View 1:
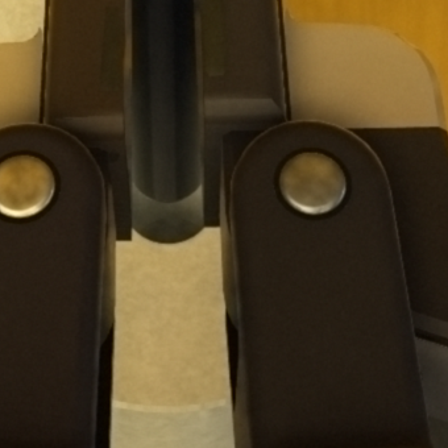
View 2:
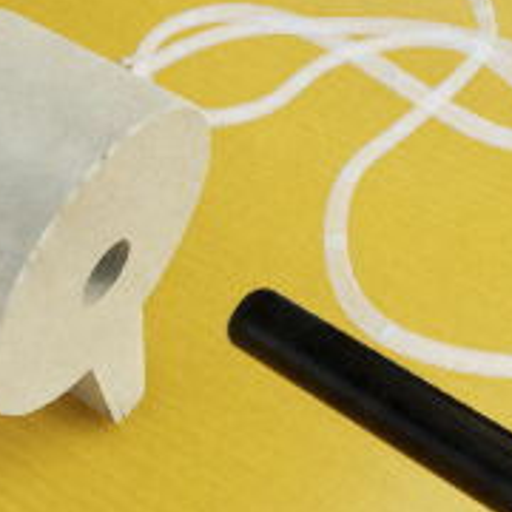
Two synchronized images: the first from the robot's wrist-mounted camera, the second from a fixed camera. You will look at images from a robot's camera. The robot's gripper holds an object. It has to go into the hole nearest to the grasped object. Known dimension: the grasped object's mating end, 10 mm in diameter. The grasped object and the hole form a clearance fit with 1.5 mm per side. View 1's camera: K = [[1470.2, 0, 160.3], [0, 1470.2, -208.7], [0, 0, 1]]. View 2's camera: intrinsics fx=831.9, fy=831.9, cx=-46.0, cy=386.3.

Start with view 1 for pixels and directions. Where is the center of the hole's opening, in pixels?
(168, 201)
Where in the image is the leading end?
(167, 176)
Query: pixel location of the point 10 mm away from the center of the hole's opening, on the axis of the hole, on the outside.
(166, 165)
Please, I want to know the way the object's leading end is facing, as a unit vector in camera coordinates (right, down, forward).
[0.02, 0.69, 0.72]
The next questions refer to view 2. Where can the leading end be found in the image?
(238, 308)
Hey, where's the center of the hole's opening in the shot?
(106, 273)
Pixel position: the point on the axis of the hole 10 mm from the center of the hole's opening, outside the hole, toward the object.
(155, 304)
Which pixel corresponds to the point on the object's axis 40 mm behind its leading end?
(501, 472)
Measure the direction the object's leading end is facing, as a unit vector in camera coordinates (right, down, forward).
[-0.72, -0.57, 0.40]
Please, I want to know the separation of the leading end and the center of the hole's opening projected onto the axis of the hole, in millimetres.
22.6 mm
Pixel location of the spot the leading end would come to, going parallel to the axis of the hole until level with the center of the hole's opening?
(115, 235)
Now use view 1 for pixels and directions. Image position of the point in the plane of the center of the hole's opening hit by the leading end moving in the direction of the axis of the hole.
(172, 258)
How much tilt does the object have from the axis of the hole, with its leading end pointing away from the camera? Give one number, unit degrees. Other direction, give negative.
0
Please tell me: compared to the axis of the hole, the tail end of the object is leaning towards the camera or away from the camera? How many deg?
0°
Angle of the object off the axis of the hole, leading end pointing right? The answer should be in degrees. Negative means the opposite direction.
-1
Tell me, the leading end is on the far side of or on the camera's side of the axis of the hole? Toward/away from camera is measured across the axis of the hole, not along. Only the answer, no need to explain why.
camera's side
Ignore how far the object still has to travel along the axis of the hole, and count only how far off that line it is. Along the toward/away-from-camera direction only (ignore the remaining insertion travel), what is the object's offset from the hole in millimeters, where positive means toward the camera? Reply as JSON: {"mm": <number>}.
{"mm": 8.6}
